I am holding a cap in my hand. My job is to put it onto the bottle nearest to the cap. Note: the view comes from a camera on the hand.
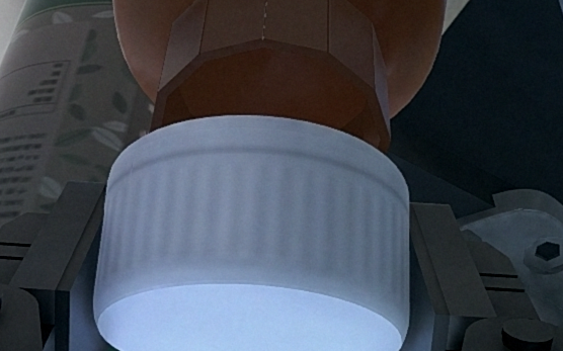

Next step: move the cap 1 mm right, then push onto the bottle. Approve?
No. Tilt the cap's tail end 24° towards the camera, pivoting on its leading end. Then make that move, and push it straight on.
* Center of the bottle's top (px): (268, 140)
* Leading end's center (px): (258, 183)
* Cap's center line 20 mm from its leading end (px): (249, 331)
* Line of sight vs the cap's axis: 64°
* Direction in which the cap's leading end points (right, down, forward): [0.05, -0.88, 0.48]
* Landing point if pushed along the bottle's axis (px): (262, 139)
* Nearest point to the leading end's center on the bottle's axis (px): (265, 185)
